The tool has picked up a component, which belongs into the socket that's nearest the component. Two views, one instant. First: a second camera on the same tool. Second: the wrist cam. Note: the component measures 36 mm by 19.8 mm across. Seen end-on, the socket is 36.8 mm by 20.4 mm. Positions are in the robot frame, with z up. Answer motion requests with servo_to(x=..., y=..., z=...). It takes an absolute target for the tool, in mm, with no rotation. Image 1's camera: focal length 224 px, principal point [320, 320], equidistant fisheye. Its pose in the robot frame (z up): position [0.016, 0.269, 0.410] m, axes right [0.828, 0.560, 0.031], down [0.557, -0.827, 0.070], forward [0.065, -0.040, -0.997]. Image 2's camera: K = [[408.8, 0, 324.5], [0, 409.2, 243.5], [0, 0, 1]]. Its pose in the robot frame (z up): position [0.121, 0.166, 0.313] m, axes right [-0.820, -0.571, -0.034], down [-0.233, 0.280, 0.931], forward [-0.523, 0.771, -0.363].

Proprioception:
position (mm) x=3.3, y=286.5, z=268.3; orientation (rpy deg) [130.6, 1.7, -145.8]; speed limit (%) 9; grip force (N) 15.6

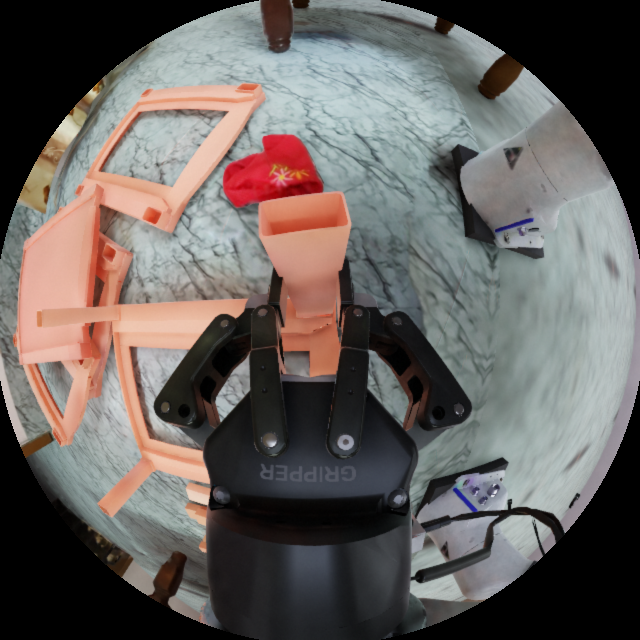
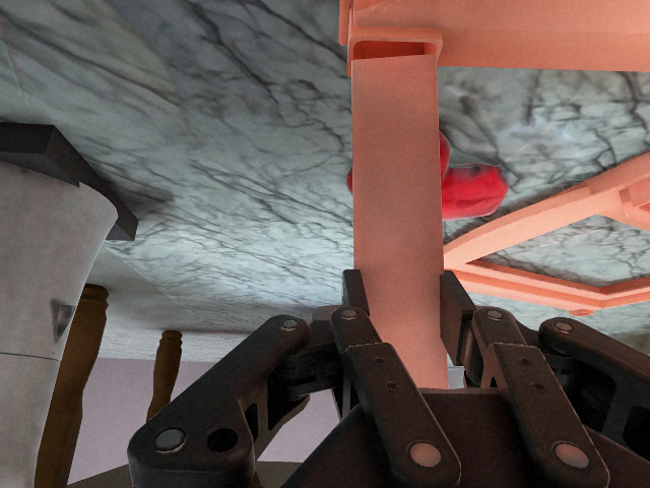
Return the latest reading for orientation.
[130.6, 1.7, -145.8]

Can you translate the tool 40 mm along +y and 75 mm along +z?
servo_to(x=3.3, y=326.5, z=343.3)

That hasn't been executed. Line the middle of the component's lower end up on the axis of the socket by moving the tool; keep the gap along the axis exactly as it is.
servo_to(x=3.3, y=286.1, z=268.3)
